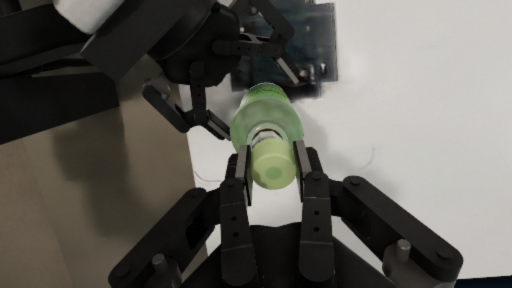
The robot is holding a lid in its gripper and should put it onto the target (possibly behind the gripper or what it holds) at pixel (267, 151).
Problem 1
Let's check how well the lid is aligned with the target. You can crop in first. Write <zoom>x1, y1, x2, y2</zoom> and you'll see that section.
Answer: <zoom>210, 100, 310, 200</zoom>
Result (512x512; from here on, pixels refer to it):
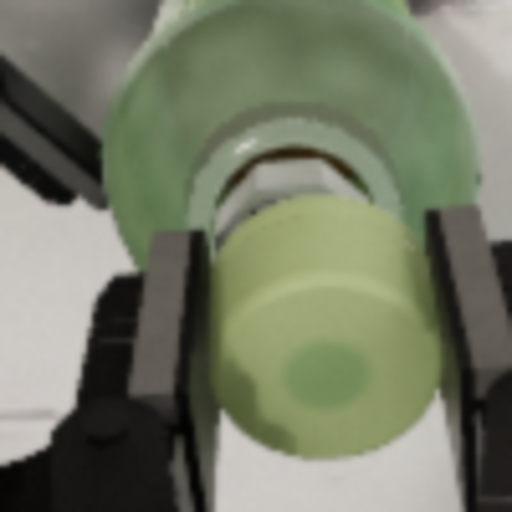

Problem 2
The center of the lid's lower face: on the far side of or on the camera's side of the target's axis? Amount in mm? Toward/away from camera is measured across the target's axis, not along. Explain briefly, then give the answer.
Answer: Leading end at (320, 290), target at (296, 263)
Gap along the axis ≈ 13.8 mm
Pushed straight on, it lands at (317, 258)
Its miss has a component of 3.5 px towards the camera
Scale that way ≈ 6.83 px/mm
Offset = 3.5 / 6.83 = 0.5 mm
=> camera's side, 0.5 mm

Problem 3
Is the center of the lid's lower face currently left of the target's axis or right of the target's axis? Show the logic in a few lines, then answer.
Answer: Leading end at (320, 290), target at (296, 263)
Gap along the axis ≈ 13.8 mm
Pushed straight on, it lands at (317, 258)
Its miss has a component of 21.3 px right
Scale that way ≈ 7.17 px/mm
Offset = 21.3 / 7.17 = 3.0 mm
=> right

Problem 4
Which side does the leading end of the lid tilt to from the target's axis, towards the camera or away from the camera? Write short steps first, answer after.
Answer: If it were straight, the lid would be seen about 19° from end-on
It's seen about 35° from end-on
Its rear end leans 35 - 19 = 16° away from the camera, so its leading end points towards the camera
=> towards

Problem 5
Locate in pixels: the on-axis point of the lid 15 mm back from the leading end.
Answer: (325, 360)

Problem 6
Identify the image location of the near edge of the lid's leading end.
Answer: (312, 194)
